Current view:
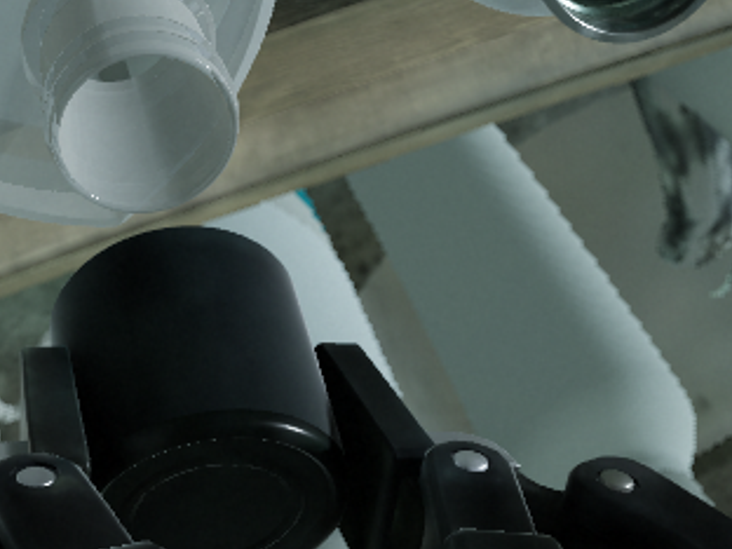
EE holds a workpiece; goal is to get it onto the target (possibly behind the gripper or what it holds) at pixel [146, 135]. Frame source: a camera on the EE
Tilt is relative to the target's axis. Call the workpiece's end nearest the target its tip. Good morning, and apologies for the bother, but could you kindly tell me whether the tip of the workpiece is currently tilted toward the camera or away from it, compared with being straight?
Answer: Toward
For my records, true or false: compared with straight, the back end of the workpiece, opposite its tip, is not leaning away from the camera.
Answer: False
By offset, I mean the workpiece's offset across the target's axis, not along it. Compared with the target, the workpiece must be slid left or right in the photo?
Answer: Right
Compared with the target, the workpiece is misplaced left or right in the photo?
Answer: Left
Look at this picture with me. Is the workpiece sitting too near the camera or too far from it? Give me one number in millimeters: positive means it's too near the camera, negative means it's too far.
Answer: -16 mm
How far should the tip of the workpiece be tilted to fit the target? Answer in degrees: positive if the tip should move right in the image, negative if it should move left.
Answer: -2°
